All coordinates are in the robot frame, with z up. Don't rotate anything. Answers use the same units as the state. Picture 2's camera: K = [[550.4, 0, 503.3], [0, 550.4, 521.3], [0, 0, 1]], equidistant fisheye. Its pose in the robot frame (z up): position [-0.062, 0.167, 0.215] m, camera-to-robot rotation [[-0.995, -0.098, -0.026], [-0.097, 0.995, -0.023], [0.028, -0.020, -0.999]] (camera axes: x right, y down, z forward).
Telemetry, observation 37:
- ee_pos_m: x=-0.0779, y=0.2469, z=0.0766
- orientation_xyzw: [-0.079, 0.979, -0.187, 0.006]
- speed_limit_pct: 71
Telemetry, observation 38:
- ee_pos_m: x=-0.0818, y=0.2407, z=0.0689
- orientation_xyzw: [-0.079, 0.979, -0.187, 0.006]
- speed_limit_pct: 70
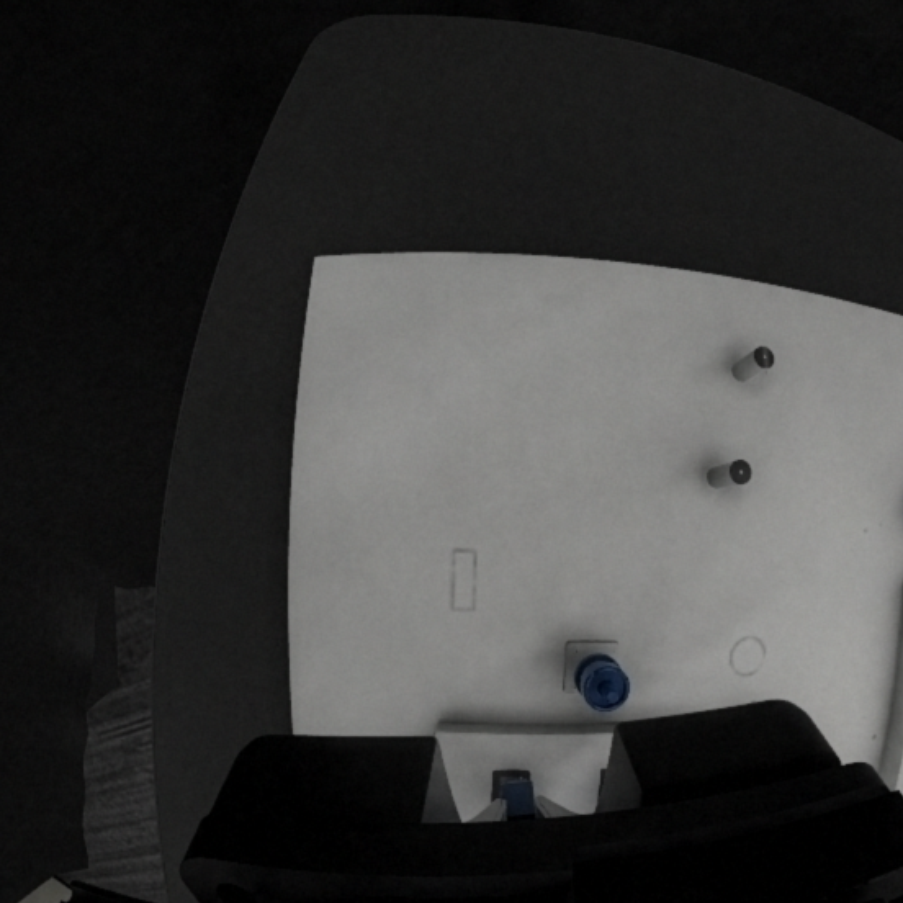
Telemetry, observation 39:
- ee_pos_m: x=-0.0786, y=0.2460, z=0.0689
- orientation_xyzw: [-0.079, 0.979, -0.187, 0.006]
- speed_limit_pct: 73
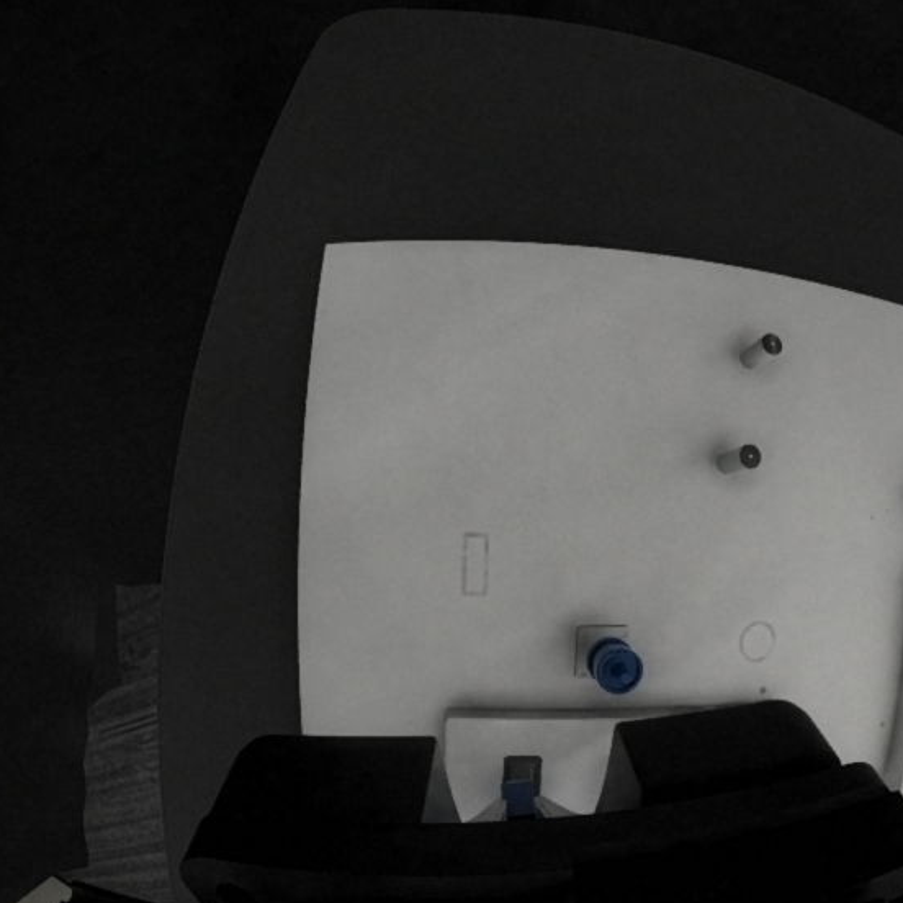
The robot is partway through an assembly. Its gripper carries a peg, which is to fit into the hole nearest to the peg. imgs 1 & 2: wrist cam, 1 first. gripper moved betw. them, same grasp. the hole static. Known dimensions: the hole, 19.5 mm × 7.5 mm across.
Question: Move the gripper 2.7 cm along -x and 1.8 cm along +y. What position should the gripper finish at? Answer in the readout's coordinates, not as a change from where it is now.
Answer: x=-0.1056, y=0.2640, z=0.0689
